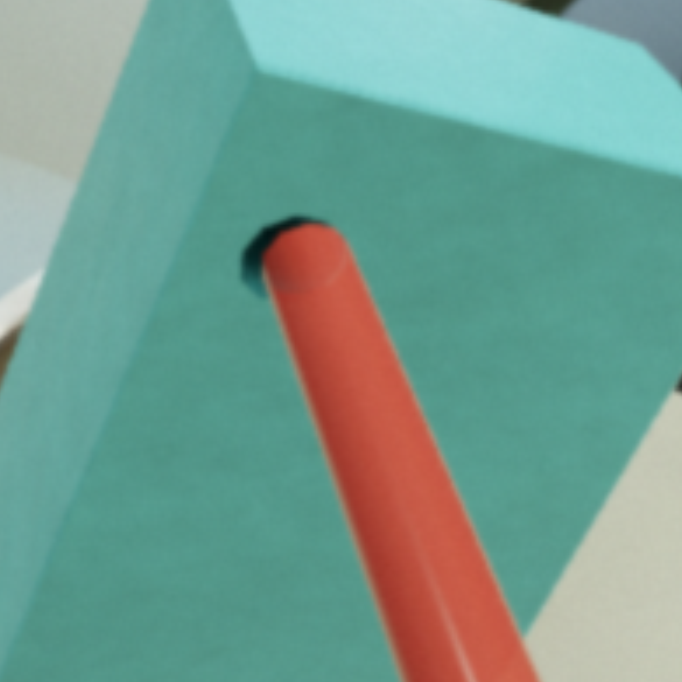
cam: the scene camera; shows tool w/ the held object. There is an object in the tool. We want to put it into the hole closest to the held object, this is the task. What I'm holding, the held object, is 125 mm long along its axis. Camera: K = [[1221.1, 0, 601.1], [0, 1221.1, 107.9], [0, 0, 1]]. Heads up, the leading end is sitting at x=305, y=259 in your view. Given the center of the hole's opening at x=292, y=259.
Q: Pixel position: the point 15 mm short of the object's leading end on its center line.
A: x=371, y=426
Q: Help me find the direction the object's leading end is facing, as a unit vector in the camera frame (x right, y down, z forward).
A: [-0.42, -0.51, 0.75]
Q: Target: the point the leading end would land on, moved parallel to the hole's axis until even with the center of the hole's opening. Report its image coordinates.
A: x=294, y=230
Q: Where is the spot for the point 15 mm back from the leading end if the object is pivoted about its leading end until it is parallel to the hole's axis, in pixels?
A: x=368, y=422
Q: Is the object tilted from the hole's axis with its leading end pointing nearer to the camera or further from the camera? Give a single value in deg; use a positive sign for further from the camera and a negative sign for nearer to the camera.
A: -1.5
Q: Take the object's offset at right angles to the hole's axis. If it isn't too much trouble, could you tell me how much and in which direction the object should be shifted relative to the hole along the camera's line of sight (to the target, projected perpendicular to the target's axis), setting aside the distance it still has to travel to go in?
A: 2.3 mm away from the camera
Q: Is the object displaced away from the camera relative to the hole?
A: No
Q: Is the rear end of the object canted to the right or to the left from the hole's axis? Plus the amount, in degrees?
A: right, 0.2°
